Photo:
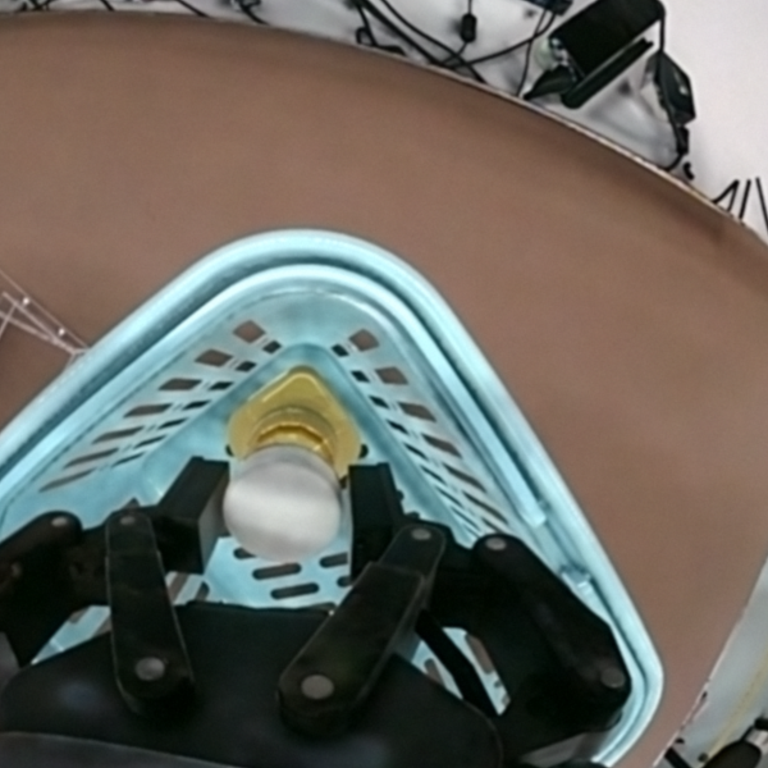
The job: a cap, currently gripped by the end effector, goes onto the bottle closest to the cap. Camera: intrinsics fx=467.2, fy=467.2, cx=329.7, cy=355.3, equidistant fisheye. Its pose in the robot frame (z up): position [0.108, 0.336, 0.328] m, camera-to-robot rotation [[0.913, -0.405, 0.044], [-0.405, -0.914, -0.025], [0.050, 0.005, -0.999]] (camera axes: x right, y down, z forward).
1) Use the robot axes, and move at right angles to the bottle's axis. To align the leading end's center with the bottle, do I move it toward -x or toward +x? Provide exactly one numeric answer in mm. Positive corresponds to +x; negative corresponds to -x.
+3.0
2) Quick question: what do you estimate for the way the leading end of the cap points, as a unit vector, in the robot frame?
[0.11, 0.12, -0.99]
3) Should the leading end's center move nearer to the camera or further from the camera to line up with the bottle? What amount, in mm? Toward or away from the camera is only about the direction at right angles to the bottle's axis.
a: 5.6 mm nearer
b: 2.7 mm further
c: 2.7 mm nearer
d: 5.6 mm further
a
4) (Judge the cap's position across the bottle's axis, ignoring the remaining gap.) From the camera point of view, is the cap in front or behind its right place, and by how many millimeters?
Behind, 5.6 mm
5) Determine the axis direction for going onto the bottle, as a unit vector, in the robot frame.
[0.00, 0.00, -1.00]
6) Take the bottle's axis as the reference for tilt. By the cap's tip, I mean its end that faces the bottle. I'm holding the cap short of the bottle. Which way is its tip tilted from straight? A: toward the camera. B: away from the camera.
A
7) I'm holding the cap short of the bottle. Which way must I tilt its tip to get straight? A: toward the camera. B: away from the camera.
B
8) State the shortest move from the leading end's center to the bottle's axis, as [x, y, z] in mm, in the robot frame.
[3.0, 4.8, 0.0]
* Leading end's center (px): (286,493)
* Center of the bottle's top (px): (289,473)
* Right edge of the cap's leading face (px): (341,501)
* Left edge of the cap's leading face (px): (231,483)
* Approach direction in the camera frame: [-0.05, 0.00, 1.00]
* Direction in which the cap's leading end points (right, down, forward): [0.00, -0.16, 0.99]
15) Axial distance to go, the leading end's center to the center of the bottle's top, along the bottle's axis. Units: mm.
Hard to tell when looking along the axis: roughly 0 to 13 mm. A look from the side would help.
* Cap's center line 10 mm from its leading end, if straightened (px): (285,502)
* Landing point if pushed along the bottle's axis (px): (287,488)
